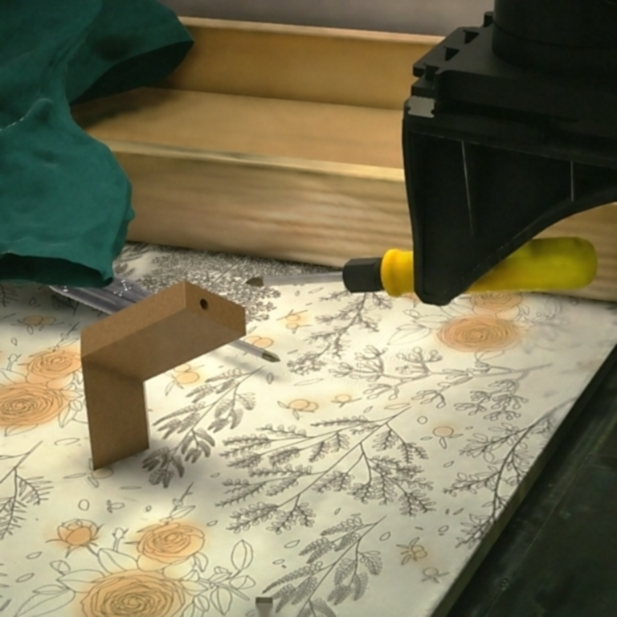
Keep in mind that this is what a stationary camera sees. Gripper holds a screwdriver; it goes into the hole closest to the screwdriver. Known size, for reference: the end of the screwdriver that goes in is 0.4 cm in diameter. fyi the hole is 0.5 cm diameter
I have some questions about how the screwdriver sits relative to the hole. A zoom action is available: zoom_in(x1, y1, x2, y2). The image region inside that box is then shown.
zoom_in(180, 180, 330, 330)
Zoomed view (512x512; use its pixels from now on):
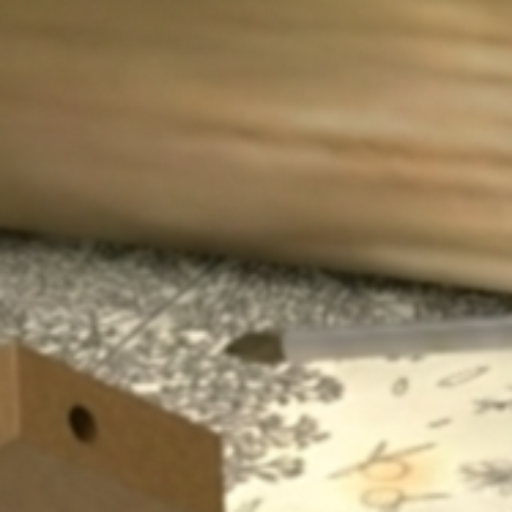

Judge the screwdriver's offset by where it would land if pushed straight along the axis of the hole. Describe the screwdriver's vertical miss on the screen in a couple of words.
Too far up

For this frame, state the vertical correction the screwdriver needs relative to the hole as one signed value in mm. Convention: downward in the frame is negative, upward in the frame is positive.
-1 mm

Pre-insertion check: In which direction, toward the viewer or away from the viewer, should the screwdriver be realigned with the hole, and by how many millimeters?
Toward the viewer, 3 mm

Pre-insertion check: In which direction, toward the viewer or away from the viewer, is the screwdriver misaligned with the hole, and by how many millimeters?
Away from the viewer, 3 mm

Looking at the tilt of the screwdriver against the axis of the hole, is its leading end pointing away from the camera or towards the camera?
towards

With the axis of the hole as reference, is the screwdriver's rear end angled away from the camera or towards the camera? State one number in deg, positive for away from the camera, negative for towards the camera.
4.1

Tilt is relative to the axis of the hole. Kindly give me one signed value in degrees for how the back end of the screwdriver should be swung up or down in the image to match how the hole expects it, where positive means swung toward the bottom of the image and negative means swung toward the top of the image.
-18.9°

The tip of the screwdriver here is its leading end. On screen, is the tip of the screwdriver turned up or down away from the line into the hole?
up

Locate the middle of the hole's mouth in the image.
[83, 424]

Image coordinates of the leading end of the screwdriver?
[225, 349]

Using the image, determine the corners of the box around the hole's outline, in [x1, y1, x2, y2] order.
[68, 404, 97, 444]

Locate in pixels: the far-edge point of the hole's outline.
[94, 419]

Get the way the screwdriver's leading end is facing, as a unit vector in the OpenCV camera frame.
[-0.88, 0.04, 0.47]

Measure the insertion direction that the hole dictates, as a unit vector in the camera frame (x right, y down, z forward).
[-0.75, 0.34, 0.57]

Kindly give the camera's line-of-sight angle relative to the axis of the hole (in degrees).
52.6°

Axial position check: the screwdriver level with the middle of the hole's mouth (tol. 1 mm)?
no

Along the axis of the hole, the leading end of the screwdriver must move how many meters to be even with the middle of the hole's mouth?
0.022 m

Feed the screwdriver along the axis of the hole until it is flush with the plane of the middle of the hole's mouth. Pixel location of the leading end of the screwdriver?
[91, 412]
